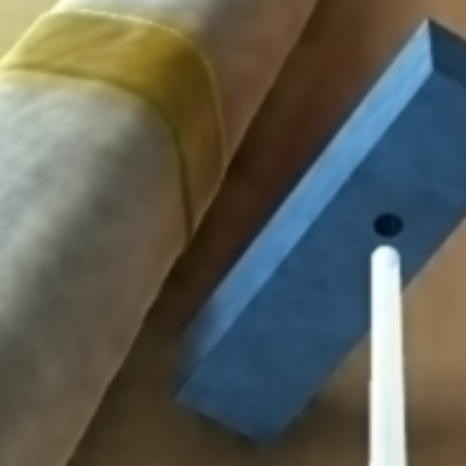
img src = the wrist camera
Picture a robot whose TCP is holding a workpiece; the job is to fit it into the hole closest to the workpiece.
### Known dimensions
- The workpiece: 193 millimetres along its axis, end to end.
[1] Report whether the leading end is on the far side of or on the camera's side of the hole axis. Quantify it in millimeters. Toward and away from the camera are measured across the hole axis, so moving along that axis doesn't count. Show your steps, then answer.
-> Leading end at (385, 258), hole at (388, 225)
Gap along the axis ≈ 14.6 mm
Pushed straight in, it lands at (384, 217)
Its miss has a component of 8.4 px towards the camera
Scale that way ≈ 3.64 px/mm
Offset = 8.4 / 3.64 = 2.3 mm
=> Camera's side, 2.3 mm
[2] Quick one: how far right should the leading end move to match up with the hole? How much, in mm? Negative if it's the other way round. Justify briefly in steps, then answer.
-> Leading end at (385, 258), hole at (388, 225)
Gap along the axis ≈ 14.6 mm
Pushed straight in, it lands at (384, 217)
Its miss has a component of 3.1 px left
Scale that way ≈ 4.46 px/mm
Offset = 3.1 / 4.46 = 0.7 mm
=> 0.7
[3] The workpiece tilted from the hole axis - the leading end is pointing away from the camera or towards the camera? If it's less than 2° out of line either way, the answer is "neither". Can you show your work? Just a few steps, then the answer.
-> Leading end at (385, 258)
50 mm back along its center line: (387, 400)
If it were straight, that would be at (389, 433)
The difference has a component of 30.9 px towards the camera
At about 4.2 px/mm, that's 30.9 / 4.2 = 7.4 mm
Its rear end leans asin(7.4 / 50) = 9° that way, so its leading end points away from the camera
=> Away
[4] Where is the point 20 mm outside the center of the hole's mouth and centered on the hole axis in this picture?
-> (389, 283)
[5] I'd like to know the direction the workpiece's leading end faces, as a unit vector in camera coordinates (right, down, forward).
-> [0.03, -0.29, 0.96]
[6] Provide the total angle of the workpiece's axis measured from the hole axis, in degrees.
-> 8°
